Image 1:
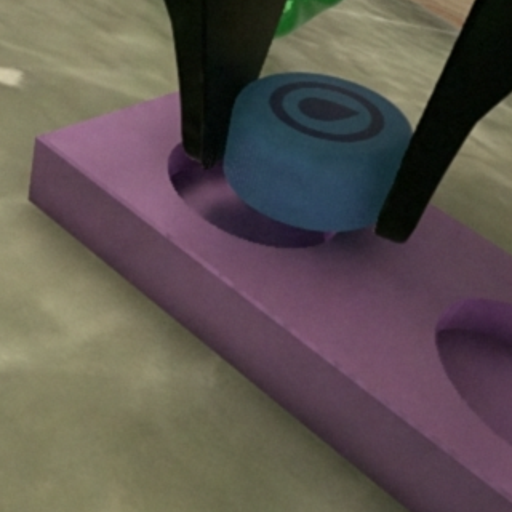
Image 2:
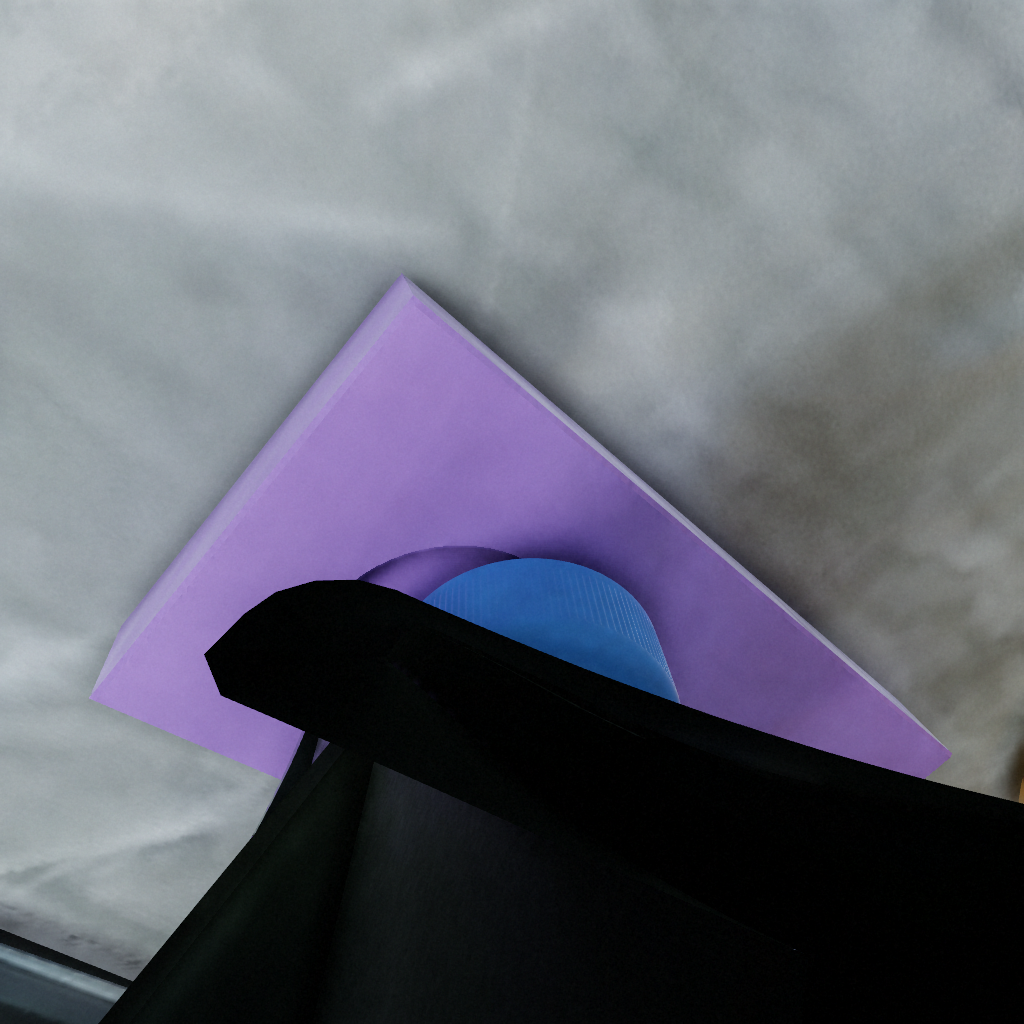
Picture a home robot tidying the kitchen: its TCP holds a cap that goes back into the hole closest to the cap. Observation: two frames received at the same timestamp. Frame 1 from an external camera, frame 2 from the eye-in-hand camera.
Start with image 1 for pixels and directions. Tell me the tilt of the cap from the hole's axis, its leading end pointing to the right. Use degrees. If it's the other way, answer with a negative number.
9

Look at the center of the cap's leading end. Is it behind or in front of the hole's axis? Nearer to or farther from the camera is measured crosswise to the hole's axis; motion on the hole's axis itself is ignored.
Behind

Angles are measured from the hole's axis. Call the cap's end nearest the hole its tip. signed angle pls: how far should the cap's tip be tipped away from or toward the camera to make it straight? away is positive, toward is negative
-4°

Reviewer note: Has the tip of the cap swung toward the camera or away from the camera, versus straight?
The tip has swung 4° away from the camera.
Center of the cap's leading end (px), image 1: (309, 175)
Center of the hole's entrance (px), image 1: (256, 185)
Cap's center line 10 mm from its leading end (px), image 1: (321, 130)
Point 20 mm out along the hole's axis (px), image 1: (295, 92)
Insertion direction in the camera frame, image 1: [-0.29, 0.72, 0.63]
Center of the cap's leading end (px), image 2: (526, 674)
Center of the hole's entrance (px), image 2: (447, 667)
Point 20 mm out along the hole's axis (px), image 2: (474, 791)
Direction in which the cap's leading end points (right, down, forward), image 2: [-0.05, -0.45, 0.89]
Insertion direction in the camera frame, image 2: [-0.21, -0.44, 0.87]
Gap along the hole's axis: 4.1 mm
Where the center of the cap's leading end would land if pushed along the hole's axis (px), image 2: (519, 653)
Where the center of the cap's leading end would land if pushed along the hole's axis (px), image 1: (301, 192)

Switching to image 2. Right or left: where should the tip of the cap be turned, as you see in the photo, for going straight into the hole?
left
